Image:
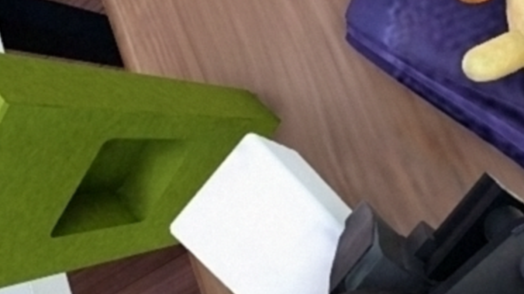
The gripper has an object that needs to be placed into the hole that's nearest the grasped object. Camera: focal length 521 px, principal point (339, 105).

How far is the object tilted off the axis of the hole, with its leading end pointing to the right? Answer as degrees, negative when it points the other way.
-0.1

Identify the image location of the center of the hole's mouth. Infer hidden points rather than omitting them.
(128, 185)

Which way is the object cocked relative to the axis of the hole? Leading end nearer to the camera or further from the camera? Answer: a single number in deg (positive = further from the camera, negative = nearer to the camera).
-1.0

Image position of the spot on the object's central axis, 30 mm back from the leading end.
(307, 257)

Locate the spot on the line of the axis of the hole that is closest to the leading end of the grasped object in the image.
(176, 241)

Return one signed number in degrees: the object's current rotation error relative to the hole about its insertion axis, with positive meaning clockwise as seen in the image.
13.2

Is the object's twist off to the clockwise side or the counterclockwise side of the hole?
clockwise

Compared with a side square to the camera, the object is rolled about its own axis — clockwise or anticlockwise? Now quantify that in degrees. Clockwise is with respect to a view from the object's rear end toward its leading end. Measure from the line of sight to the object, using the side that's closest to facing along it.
anticlockwise, 15.0°

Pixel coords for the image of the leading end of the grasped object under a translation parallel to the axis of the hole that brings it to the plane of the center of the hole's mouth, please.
(185, 133)

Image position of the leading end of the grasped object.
(236, 184)

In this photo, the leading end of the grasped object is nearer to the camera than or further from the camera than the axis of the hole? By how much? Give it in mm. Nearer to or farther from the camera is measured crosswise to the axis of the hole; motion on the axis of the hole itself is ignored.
nearer, 1.8 mm

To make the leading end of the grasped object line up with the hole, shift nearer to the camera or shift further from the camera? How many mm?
further, 1.8 mm

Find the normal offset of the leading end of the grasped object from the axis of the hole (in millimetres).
22.4 mm
